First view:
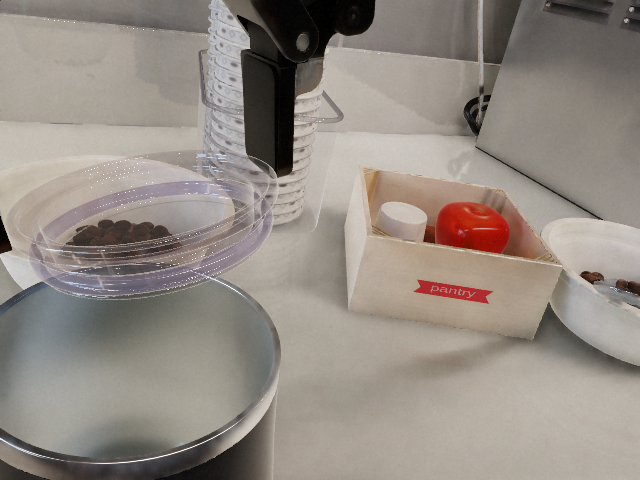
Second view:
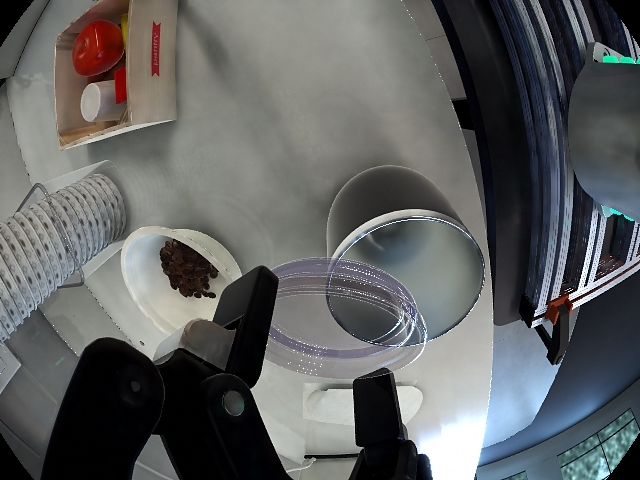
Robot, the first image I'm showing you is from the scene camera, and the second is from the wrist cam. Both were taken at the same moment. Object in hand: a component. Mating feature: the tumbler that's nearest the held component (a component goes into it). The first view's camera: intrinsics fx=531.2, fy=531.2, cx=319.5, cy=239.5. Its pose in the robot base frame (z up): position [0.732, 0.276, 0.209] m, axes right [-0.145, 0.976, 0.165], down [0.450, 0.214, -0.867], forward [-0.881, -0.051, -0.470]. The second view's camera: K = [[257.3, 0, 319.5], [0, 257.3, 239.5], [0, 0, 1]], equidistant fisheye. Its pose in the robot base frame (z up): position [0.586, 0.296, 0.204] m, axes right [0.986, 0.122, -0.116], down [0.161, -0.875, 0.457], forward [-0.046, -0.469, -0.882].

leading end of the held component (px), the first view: (159, 240)
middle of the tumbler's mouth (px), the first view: (135, 339)
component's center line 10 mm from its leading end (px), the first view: (153, 211)
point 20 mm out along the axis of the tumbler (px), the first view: (135, 276)
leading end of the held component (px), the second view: (332, 312)
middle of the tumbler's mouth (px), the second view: (408, 294)
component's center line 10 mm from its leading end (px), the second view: (329, 332)
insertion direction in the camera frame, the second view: [0.12, -0.46, 0.88]
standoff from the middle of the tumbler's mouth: 10.8 mm
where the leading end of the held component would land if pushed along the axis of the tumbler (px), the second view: (334, 297)
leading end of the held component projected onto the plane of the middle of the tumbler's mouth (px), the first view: (158, 268)
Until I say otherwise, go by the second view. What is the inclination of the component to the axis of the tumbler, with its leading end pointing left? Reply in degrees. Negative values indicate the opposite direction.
-3
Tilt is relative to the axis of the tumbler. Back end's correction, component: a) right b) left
a
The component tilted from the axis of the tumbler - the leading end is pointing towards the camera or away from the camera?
towards
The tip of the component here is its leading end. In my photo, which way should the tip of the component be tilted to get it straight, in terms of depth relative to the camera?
Away from the camera
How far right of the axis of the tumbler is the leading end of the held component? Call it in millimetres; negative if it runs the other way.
-35.1
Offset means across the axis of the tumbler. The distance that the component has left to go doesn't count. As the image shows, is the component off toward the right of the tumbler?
No
